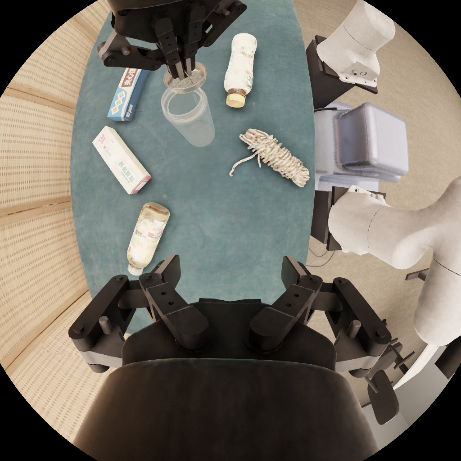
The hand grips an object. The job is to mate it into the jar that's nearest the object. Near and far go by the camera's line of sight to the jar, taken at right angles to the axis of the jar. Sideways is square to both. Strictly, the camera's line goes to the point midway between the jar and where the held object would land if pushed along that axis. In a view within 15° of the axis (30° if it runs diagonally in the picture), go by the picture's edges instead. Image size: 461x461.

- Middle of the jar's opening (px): [180, 97]
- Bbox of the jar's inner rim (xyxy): [162, 82, 200, 114]
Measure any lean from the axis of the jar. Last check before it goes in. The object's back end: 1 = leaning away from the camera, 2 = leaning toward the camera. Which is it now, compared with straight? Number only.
1
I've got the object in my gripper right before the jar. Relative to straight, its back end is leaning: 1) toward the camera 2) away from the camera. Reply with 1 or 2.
2
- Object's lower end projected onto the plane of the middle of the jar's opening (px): [191, 91]
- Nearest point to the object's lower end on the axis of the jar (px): [175, 88]
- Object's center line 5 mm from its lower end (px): [186, 79]
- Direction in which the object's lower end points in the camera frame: [-0.02, -0.05, 1.00]
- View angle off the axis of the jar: 31 degrees
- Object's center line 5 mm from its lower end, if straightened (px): [186, 79]
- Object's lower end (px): [186, 81]
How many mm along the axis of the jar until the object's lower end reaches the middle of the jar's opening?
Unclear from this far: roughly 3 to 31 mm. A closer look would settle it.
